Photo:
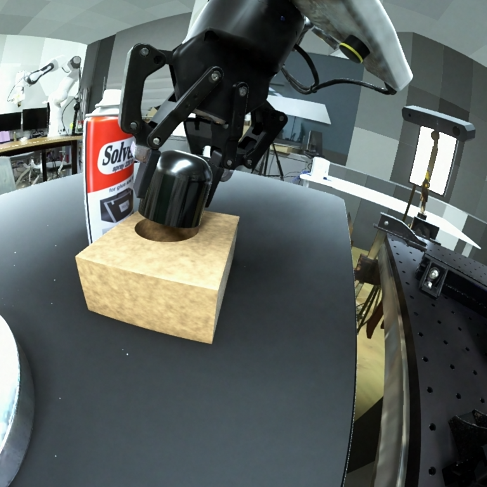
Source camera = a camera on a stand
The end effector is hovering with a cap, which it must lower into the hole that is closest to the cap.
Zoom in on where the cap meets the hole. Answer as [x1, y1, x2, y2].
[80, 130, 220, 270]
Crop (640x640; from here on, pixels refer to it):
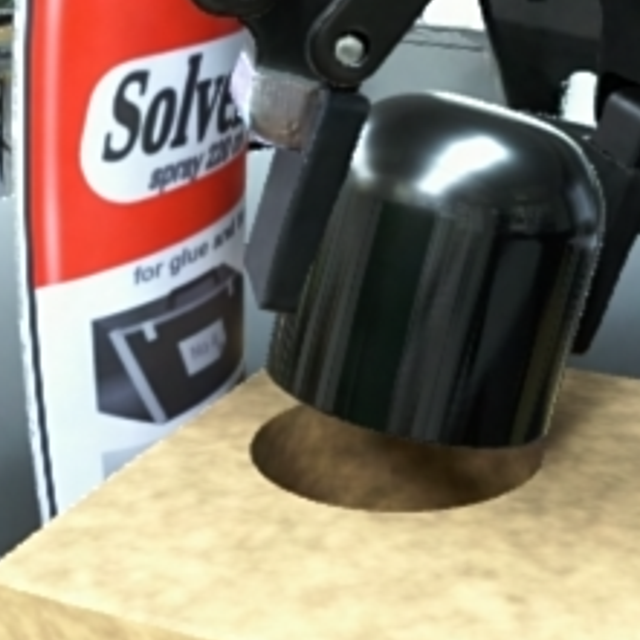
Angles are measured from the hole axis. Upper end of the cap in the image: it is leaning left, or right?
right
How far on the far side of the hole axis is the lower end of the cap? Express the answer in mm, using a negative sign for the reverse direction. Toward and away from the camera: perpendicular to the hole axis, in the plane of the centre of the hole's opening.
-3
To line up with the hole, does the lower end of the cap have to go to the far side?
yes
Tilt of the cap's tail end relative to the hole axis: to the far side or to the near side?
far side
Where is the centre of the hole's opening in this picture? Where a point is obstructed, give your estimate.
x=397, y=444
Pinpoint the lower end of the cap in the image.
x=407, y=391
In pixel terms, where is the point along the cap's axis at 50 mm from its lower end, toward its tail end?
x=483, y=117
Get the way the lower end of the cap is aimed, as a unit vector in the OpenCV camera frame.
[-0.32, 0.90, 0.30]
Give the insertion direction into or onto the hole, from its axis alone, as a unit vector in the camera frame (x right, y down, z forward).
[-0.16, 0.89, 0.43]
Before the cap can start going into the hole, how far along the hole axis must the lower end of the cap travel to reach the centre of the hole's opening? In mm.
12 mm
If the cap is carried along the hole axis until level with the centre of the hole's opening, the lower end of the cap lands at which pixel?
x=405, y=450
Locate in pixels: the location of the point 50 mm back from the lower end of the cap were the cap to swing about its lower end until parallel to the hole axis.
x=426, y=110
